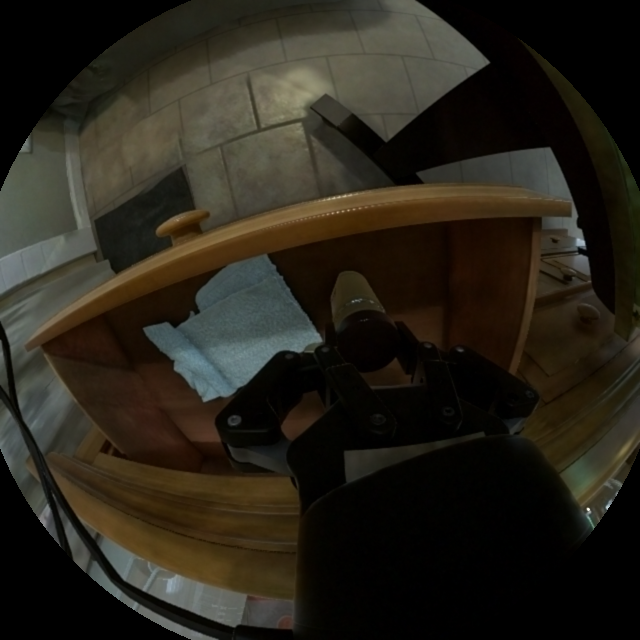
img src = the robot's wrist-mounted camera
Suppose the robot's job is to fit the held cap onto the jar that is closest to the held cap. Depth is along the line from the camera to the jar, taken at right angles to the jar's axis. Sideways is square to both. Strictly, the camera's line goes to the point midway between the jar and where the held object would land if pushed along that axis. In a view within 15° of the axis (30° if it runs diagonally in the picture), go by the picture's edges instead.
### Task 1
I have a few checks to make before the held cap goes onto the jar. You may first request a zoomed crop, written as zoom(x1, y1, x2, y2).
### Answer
zoom(300, 260, 420, 380)
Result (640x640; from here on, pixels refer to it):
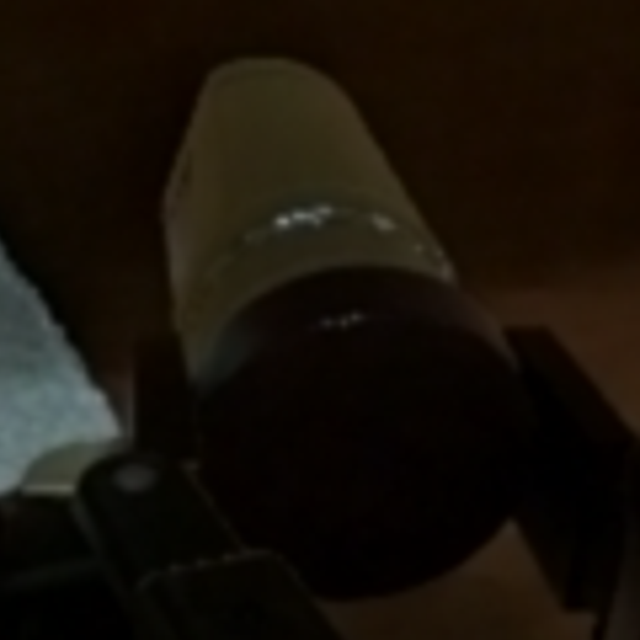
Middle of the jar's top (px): x=339, y=383
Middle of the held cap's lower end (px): x=350, y=414
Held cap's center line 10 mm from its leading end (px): x=363, y=461
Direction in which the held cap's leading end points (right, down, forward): [0.00, -0.51, 0.86]
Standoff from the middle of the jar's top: 9 mm
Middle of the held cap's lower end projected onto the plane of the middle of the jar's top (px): x=338, y=378

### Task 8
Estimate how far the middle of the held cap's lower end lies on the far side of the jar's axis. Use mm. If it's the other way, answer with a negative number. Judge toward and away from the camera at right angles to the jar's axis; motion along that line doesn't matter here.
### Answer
-1
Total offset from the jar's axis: 1 mm
